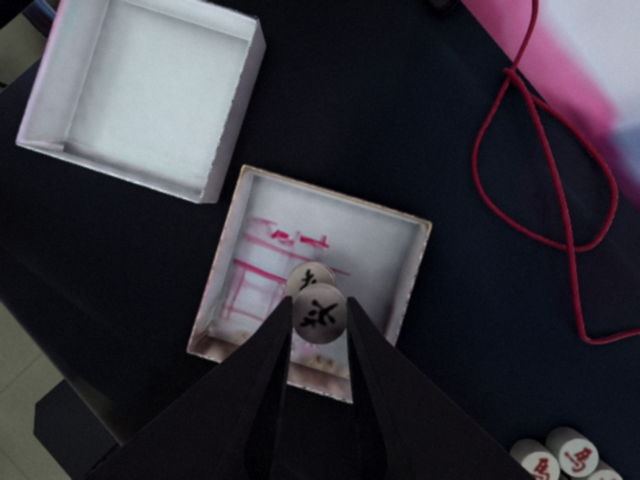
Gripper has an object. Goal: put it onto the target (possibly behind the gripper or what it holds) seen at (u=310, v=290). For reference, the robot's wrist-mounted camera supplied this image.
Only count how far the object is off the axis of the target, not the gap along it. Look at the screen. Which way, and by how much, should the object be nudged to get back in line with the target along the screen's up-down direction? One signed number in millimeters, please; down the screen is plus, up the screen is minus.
-8 mm
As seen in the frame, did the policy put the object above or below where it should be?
Below
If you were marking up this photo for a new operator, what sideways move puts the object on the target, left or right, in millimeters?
Left, 5 mm
